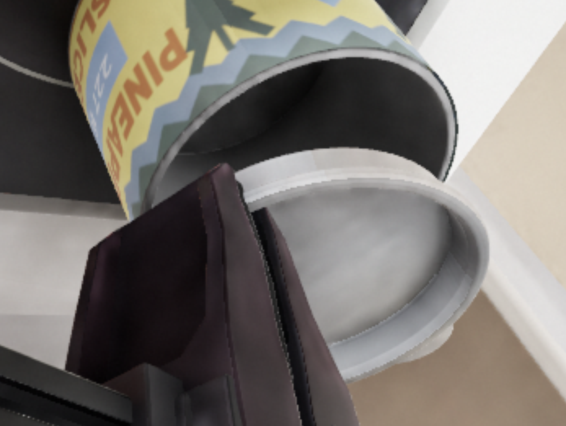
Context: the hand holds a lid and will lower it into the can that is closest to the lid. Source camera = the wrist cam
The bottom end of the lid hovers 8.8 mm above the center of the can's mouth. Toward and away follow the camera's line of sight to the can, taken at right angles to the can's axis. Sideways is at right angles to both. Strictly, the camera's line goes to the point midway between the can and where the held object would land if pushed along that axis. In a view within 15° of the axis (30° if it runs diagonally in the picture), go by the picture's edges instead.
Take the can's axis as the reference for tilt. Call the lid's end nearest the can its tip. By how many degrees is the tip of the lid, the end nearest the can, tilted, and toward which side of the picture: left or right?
10° to the right
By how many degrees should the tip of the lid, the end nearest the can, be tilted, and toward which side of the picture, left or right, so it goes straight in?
10° to the left
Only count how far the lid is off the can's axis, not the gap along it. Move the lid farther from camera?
No
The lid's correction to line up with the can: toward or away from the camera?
Toward
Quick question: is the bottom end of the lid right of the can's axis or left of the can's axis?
Left
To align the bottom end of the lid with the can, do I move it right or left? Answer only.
Right
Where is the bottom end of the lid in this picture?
x=301, y=263
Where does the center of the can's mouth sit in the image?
x=305, y=196
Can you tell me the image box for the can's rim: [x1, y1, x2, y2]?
[151, 59, 448, 305]
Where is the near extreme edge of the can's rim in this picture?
x=247, y=89
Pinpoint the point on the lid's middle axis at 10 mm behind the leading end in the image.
x=314, y=307
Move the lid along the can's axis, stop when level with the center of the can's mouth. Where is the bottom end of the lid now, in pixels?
x=283, y=230
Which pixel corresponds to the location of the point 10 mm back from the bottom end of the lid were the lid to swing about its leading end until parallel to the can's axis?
x=323, y=303
